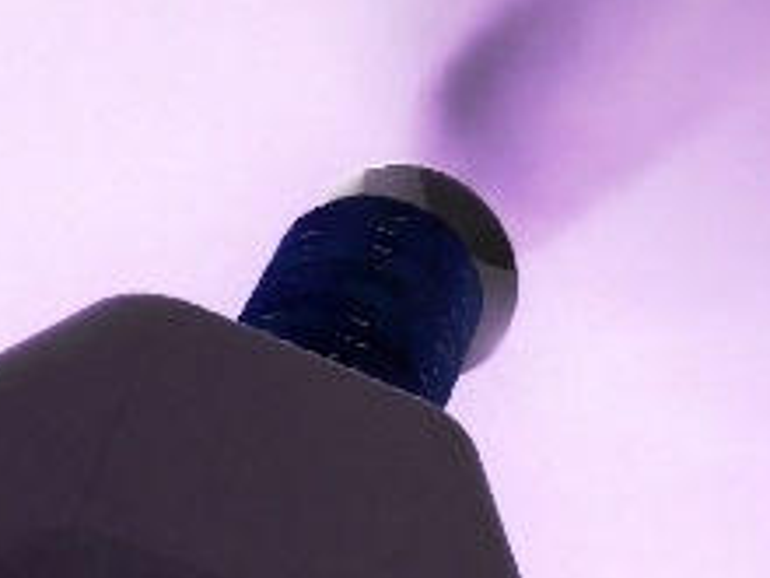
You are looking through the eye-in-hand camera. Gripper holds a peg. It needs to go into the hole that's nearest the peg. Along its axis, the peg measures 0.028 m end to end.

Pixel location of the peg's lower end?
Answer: (378, 287)
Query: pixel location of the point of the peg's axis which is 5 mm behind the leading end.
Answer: (347, 352)
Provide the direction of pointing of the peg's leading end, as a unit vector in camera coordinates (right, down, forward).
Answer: [0.21, -0.52, 0.82]
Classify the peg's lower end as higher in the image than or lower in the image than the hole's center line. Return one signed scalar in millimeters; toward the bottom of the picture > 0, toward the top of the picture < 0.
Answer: -2.1
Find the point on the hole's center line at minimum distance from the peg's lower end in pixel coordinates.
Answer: (343, 336)
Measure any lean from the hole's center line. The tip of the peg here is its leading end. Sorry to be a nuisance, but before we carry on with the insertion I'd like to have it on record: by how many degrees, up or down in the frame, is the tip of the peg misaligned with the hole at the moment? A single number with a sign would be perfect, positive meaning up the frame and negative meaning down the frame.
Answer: +7°
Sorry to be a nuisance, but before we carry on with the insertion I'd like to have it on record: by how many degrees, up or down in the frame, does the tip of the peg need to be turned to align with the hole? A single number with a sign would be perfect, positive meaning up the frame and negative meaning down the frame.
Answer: -7°
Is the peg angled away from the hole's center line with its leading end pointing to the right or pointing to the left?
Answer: left
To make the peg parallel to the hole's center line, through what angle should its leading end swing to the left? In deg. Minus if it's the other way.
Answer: -8
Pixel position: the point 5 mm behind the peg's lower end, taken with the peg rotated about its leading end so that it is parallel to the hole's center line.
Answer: (327, 333)
